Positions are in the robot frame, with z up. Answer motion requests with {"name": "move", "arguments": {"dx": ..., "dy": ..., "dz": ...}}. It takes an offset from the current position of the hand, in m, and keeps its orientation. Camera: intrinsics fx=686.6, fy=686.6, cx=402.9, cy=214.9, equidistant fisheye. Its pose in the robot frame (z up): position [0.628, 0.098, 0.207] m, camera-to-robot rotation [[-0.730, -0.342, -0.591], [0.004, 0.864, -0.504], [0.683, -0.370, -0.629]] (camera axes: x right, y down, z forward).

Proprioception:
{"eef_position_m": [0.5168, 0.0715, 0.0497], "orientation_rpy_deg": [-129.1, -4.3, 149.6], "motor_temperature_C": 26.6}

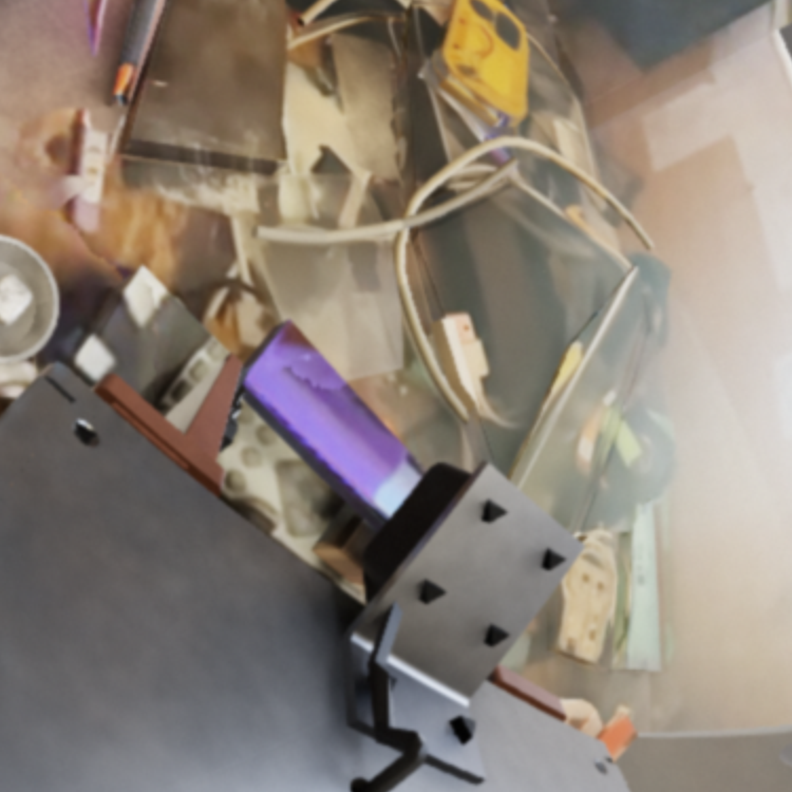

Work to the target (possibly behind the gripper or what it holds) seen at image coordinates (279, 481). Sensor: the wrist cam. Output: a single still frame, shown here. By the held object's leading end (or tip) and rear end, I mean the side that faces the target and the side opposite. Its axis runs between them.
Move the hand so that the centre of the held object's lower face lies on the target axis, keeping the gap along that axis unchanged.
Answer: {"name": "move", "arguments": {"dx": 0.0009, "dy": 0.0110, "dz": 0.0000}}

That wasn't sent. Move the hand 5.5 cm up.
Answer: {"name": "move", "arguments": {"dx": 0.0000, "dy": 0.0000, "dz": 0.0550}}

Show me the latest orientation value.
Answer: [-129.1, -4.3, 149.6]
